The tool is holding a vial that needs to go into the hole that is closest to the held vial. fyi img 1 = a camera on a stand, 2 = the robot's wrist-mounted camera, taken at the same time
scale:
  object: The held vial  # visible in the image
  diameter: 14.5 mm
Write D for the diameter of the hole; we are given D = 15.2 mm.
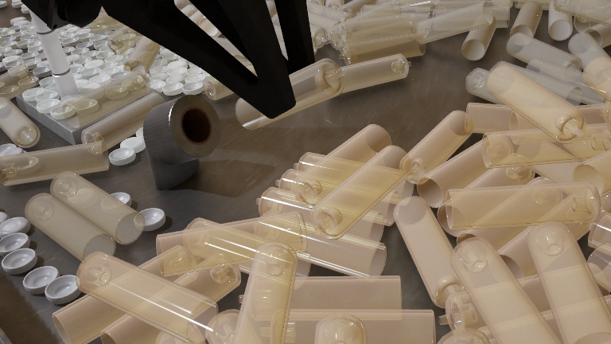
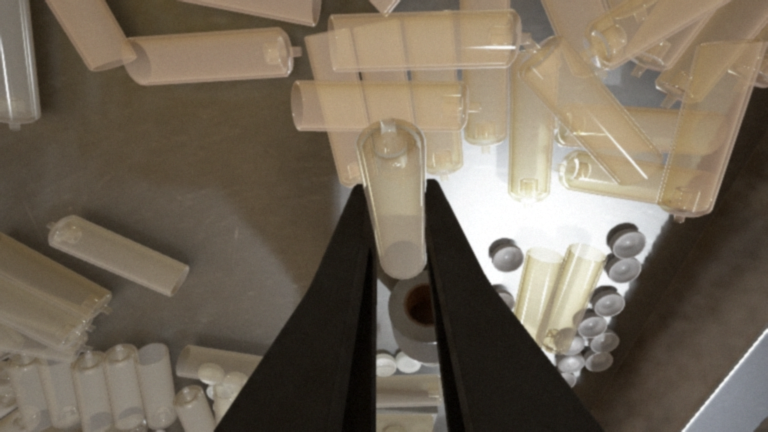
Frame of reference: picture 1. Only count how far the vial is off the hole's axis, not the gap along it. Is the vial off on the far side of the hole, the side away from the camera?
Yes
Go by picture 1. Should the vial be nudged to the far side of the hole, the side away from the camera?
No
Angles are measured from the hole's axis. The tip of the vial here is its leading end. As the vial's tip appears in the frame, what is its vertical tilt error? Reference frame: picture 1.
Tip tilted down
